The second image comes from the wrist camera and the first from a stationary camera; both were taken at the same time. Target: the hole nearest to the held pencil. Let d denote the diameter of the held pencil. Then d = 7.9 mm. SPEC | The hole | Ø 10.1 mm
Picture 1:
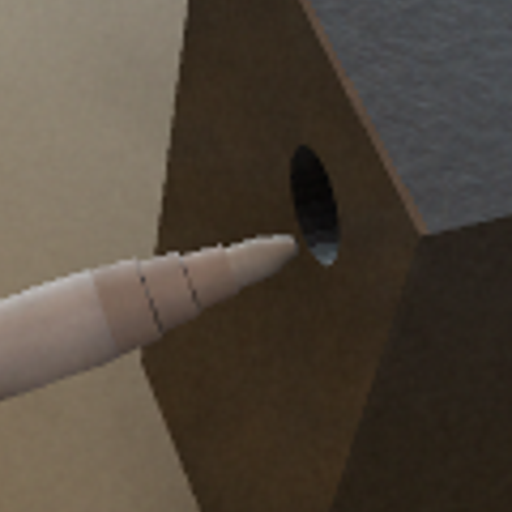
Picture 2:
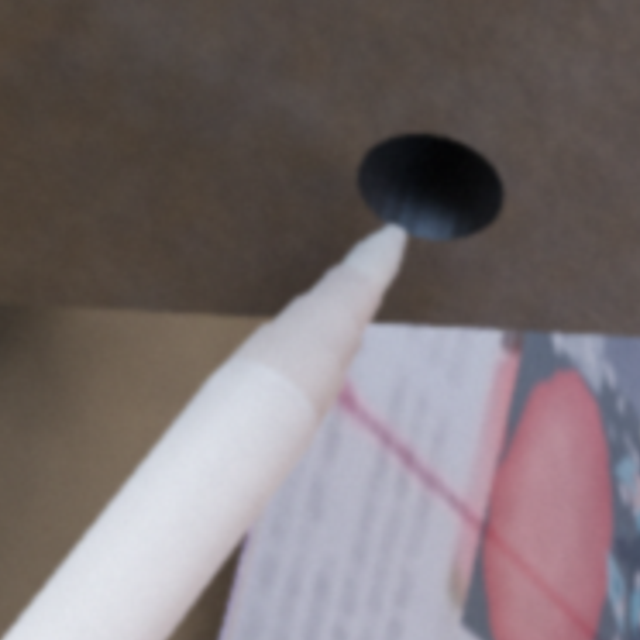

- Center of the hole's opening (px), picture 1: (314, 205)
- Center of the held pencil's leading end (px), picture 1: (298, 244)
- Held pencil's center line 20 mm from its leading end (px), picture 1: (71, 325)
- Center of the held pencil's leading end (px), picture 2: (399, 230)
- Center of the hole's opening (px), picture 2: (429, 188)
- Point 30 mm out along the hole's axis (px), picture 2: (310, 546)
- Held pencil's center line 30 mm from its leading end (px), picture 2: (158, 544)
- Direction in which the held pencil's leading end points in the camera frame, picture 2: [0.58, -0.73, 0.36]
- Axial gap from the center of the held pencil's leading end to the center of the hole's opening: 1.9 mm
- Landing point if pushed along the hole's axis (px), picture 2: (405, 210)
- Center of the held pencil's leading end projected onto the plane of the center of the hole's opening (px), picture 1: (320, 239)
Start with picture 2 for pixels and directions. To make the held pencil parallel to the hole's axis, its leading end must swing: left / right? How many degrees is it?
Left, 15 deg
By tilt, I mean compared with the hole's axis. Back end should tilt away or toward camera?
toward
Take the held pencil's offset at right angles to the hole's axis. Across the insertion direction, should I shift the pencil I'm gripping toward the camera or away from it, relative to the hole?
I should shift it toward the camera.
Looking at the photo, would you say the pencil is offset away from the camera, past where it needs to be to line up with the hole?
Yes
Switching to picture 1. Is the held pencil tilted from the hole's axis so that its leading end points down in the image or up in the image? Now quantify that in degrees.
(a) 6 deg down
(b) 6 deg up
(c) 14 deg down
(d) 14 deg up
b
